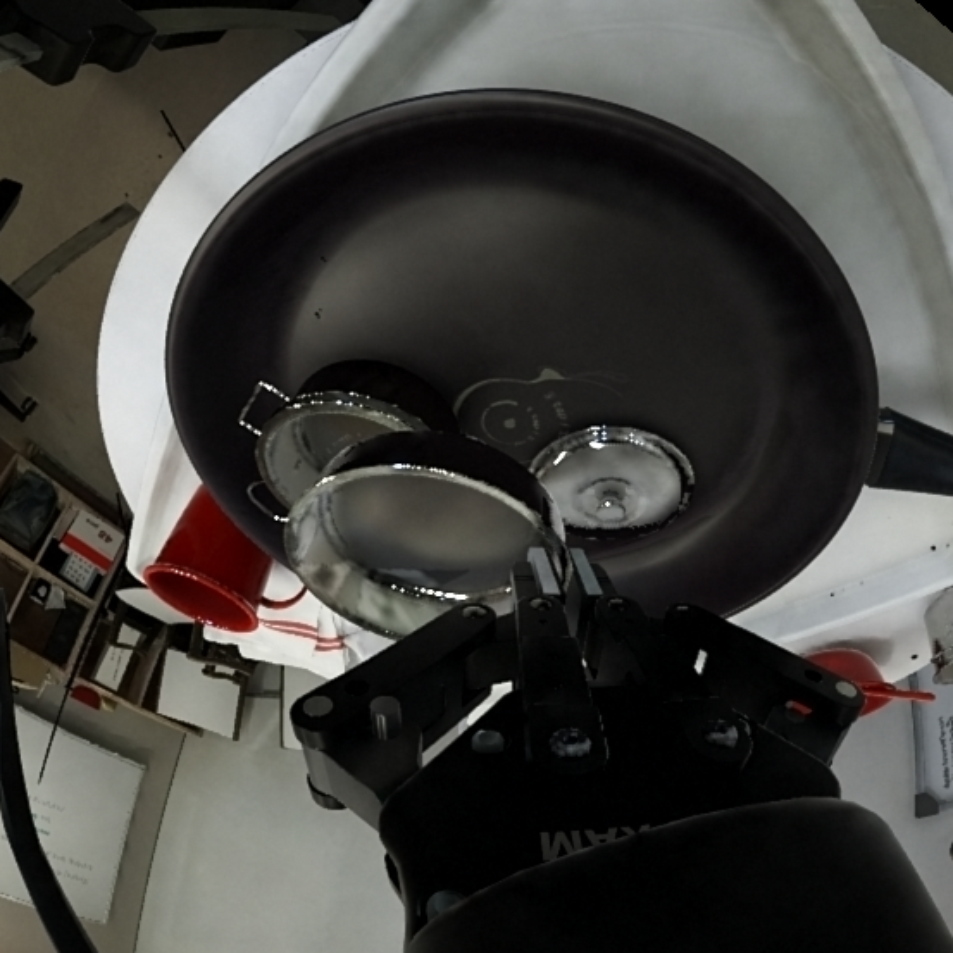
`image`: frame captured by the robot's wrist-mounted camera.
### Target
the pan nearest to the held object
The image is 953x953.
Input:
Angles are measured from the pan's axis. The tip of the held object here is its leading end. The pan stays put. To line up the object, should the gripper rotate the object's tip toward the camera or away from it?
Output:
Rotate the tip 6° toward the camera.
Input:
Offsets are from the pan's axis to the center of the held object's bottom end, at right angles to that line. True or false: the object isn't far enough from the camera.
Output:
True
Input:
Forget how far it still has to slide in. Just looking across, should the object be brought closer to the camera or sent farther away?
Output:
farther away
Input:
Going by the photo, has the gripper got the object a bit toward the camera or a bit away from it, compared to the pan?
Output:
A bit toward the camera, 16.5 mm.
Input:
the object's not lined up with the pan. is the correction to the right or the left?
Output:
to the right
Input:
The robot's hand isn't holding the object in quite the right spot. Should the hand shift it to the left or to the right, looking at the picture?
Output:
It should shift it to the right.
